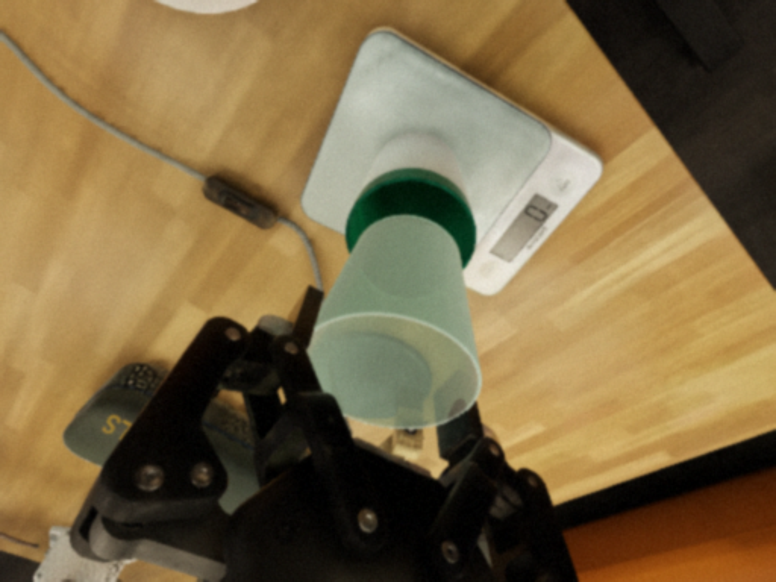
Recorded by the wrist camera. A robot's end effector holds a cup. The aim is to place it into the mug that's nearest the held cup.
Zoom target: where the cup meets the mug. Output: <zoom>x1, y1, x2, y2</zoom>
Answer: <zoom>240, 140, 530, 430</zoom>
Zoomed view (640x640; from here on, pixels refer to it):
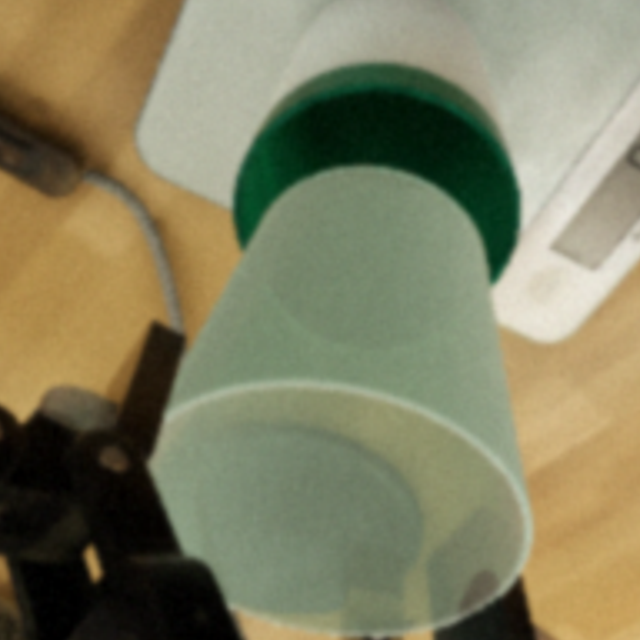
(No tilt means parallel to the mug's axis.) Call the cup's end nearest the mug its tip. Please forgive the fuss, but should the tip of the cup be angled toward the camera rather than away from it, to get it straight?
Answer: No
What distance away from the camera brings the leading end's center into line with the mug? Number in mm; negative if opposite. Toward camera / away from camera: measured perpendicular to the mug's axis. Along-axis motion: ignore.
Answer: -7
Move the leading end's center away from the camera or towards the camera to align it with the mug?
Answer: Towards
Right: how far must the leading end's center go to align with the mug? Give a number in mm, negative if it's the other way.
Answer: 0
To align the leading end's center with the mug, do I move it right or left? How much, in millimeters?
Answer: 0 mm
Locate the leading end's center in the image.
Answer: (369, 263)
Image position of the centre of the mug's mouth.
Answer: (374, 223)
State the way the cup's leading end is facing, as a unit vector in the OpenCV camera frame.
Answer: [0.14, -0.66, 0.74]
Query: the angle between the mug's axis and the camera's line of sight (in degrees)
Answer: 30
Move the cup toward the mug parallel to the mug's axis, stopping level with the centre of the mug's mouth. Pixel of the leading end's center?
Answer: (371, 244)
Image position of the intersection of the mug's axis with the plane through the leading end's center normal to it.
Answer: (373, 241)
